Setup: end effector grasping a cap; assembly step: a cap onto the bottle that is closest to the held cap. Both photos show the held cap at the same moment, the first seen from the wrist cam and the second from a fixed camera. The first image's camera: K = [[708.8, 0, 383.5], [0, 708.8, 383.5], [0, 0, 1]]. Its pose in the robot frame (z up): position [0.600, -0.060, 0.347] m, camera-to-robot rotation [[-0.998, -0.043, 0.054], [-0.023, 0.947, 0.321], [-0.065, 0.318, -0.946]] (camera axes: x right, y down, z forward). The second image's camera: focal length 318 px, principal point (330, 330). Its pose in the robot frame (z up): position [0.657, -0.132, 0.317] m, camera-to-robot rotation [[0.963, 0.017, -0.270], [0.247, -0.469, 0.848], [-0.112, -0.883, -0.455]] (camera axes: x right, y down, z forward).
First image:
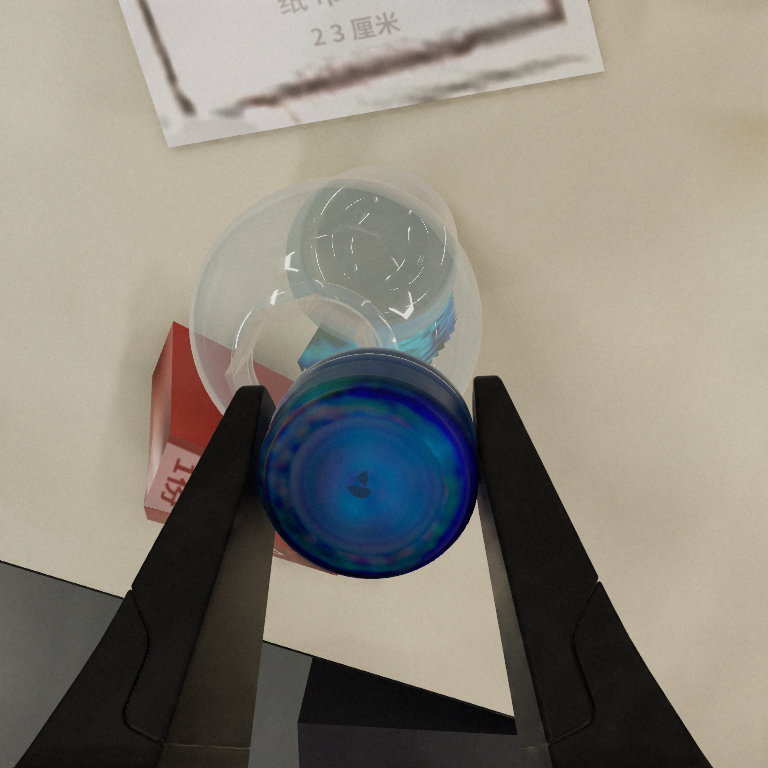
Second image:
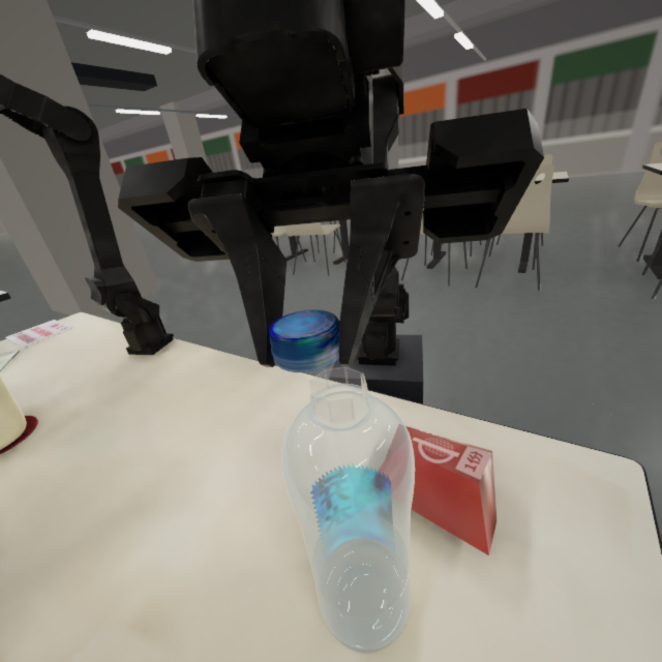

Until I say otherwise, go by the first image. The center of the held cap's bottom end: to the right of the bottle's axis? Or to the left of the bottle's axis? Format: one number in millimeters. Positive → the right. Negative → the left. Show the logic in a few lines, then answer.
Leading end at (374, 442), bottle at (303, 383)
Gap along the axis ≈ 12.3 mm
Pushed straight on, it lands at (379, 415)
Its miss has a component of 82.6 px to the right
Scale that way ≈ 5.67 px/mm
Offset = 82.6 / 5.67 = 14.6 mm
Answer: 14.6
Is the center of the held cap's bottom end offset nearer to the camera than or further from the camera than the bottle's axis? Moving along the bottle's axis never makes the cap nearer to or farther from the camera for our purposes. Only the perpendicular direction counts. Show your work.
The first image: leading end at (374, 442), bottle at (303, 383)
The second image: leading end at (308, 353), bottle at (337, 383)
Let g be the gap along the axis, d the offset away from the first image's camera, and s the offset to the right in the first image
s ≈ 14.6 mm
In the first image it looks 3.0 mm out along the axis: 0.36 g + 0.92 d - 0.15 s = 3.0
In the second image it looks 15.3 mm out along the axis: 0.8 g + 0.48 d + 0.35 s = 15.3
Solving: g = 12.2 mm, d = 0.9 mm
Answer: Further
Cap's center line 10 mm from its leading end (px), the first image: (369, 470)
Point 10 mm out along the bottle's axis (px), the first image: (292, 403)
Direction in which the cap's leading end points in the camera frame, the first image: [0.06, -0.33, 0.94]
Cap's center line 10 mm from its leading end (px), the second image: (305, 334)
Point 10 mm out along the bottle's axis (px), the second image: (334, 365)
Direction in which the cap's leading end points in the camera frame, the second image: [0.12, 0.89, 0.45]
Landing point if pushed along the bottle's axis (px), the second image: (312, 374)
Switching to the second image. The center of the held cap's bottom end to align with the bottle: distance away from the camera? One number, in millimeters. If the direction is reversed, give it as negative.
-9.7
